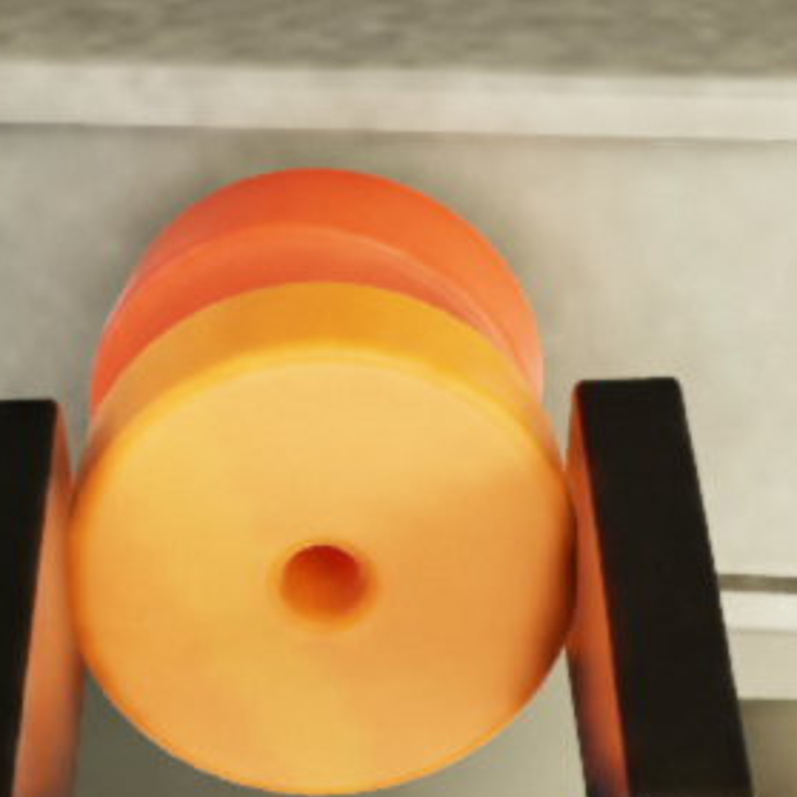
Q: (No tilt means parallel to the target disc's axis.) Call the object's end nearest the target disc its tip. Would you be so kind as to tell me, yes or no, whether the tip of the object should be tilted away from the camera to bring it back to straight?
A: No

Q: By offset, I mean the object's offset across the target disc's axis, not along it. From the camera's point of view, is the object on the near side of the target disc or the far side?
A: The near side.

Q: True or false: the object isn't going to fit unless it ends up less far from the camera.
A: False

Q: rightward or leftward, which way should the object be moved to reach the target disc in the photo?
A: leftward

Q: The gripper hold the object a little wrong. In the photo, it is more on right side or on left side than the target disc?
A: Right side

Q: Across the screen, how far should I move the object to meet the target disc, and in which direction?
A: 2.1 mm to the left

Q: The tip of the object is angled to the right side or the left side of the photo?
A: It is angled to the left side.

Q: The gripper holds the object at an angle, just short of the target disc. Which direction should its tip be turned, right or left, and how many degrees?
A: Right, 7 degrees

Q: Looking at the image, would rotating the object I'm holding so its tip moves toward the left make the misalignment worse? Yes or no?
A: Yes
